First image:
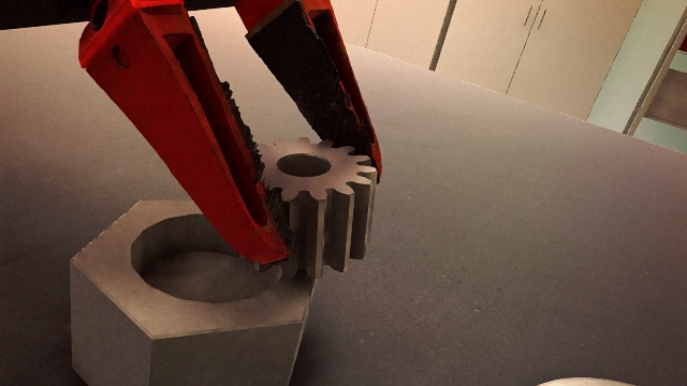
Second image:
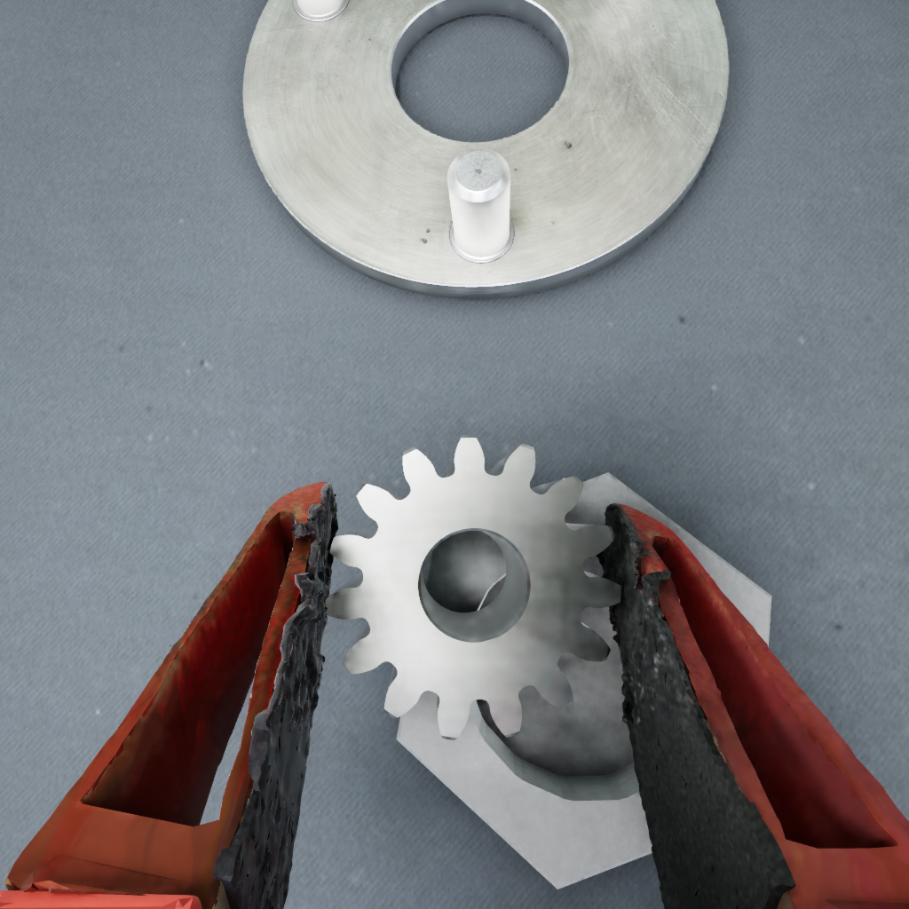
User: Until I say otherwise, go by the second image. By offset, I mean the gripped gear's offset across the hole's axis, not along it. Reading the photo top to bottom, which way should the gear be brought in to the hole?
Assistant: Toward the bottom

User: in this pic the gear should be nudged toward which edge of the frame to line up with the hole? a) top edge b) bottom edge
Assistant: b

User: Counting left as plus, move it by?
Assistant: -21.3 mm

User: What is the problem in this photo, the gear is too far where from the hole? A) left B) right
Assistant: A

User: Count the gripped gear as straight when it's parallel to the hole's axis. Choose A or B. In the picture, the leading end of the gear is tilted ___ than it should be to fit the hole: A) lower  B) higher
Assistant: B

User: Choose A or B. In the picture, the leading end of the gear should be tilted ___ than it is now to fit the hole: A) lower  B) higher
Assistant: A

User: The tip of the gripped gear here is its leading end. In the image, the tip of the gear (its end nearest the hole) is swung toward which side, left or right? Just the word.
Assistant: left

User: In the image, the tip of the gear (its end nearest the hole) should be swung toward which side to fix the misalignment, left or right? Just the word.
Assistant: right

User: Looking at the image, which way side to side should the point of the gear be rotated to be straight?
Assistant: Right
